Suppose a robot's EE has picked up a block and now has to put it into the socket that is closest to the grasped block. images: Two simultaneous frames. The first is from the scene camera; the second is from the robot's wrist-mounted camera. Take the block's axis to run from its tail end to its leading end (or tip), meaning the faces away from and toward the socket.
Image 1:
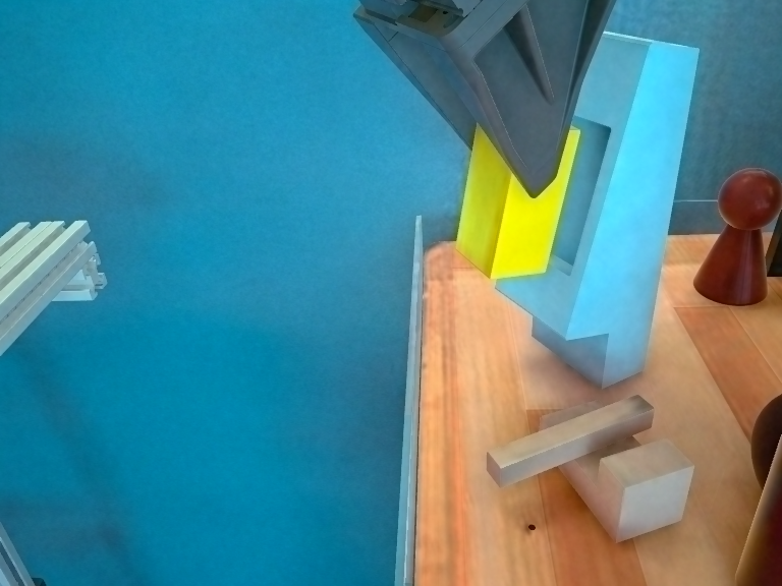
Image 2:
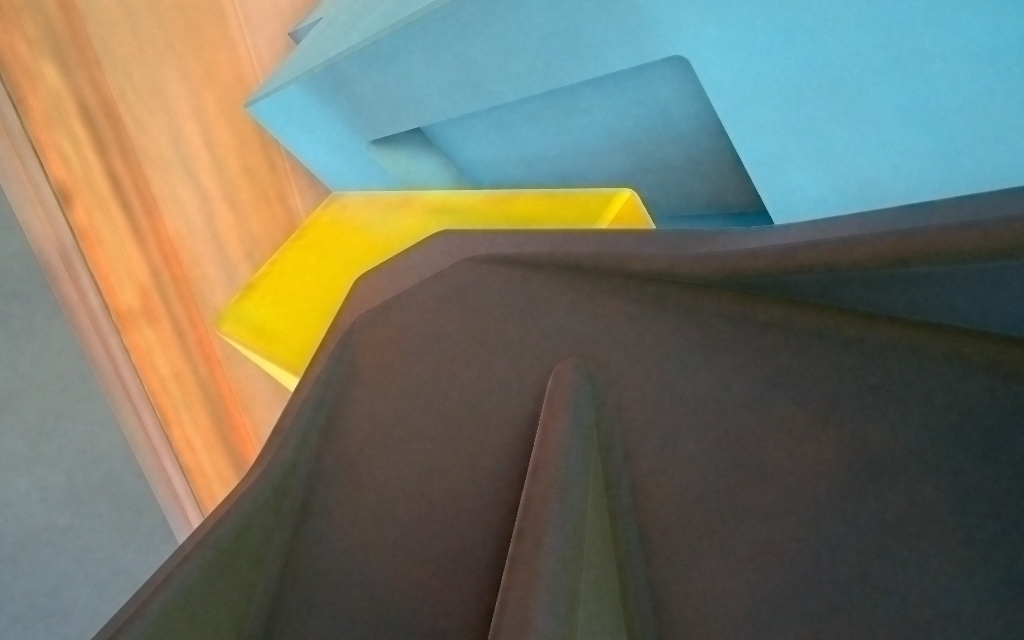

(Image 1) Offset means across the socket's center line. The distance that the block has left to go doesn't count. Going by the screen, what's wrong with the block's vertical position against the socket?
It's high

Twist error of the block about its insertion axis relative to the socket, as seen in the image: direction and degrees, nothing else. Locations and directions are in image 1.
clockwise 2°

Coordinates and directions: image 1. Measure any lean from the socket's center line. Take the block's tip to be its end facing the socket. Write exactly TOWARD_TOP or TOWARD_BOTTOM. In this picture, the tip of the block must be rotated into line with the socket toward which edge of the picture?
TOWARD_BOTTOM

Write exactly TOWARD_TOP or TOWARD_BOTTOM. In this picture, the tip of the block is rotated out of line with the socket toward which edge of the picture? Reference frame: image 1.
TOWARD_TOP

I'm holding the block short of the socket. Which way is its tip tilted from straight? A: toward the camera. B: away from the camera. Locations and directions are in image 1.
A
